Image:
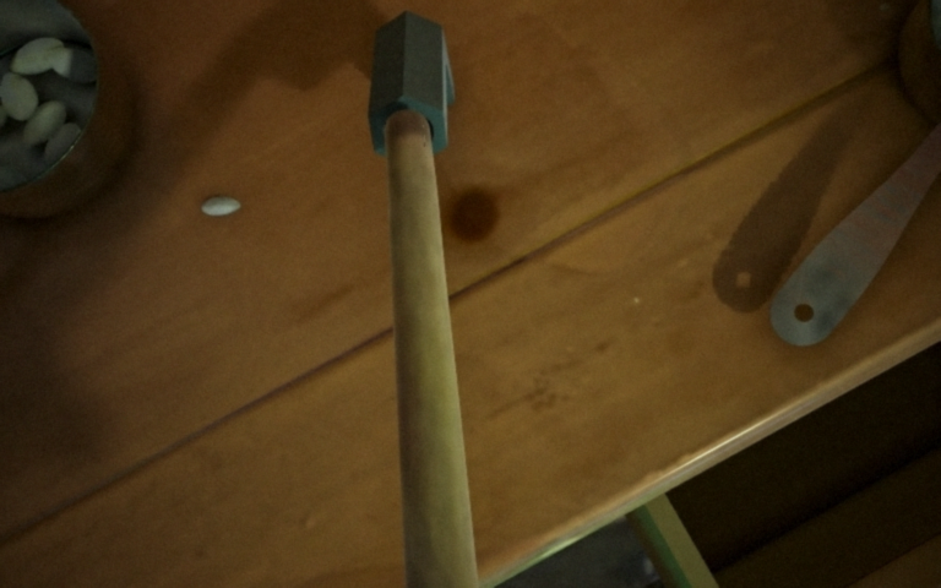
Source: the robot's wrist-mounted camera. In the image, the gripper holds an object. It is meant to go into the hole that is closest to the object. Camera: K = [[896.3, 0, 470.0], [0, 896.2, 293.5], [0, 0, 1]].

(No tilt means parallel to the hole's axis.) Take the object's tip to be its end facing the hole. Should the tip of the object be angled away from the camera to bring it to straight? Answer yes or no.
yes
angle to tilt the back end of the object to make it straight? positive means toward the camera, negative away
+3.1°
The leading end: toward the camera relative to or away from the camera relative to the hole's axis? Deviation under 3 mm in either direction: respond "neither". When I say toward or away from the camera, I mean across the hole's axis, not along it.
toward
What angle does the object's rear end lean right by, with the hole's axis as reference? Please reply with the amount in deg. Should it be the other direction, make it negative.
+3.9
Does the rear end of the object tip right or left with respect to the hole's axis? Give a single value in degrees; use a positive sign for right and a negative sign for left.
+3.9
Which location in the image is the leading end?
x=406, y=122
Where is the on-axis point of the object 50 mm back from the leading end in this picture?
x=417, y=260
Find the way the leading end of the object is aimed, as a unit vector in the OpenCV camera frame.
[-0.10, -0.73, 0.67]
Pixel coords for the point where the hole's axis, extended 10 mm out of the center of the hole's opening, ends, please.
x=407, y=154
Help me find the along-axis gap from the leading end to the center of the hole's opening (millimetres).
5 mm
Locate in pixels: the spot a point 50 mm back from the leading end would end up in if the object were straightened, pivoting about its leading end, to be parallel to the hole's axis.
x=401, y=250
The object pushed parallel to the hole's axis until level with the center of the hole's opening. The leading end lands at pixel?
x=406, y=111
